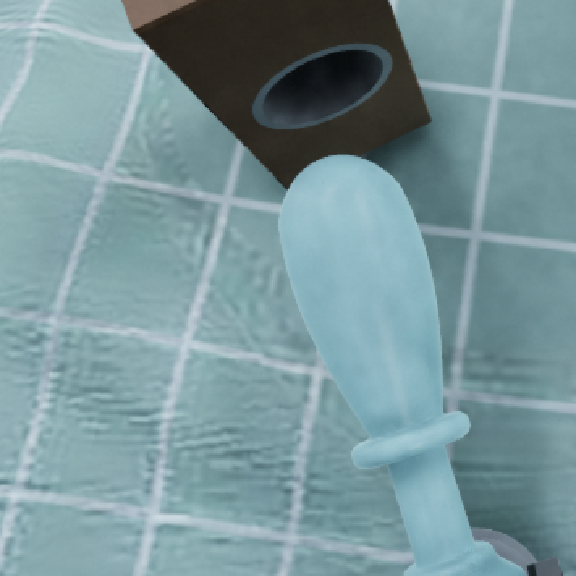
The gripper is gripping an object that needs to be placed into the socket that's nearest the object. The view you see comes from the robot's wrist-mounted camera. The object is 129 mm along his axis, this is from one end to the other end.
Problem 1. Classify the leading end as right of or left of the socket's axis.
Left

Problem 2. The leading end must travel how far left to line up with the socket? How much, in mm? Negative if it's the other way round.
-6.4

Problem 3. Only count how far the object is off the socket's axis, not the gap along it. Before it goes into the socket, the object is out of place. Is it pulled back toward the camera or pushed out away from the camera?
Pulled back

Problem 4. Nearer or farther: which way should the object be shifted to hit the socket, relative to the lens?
Farther

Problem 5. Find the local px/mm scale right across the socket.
3.9

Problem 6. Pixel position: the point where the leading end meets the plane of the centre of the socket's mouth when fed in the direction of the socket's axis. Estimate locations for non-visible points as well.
[292, 81]

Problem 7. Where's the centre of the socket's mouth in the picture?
[323, 88]

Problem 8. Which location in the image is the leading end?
[326, 159]

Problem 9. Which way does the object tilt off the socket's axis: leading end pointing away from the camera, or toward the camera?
Toward

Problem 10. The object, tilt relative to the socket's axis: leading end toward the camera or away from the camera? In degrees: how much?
Toward, 8.2°

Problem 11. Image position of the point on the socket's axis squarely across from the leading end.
[356, 162]

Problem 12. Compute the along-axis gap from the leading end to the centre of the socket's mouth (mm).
22.5 mm

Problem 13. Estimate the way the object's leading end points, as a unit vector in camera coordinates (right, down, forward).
[-0.30, -0.93, 0.22]

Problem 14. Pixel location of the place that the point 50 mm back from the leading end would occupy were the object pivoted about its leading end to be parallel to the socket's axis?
[410, 353]

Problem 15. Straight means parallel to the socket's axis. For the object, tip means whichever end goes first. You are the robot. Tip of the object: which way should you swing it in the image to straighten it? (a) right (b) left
b

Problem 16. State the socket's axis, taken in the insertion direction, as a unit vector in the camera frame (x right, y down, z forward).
[-0.40, -0.85, 0.35]

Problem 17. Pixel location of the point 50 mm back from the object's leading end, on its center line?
[388, 365]
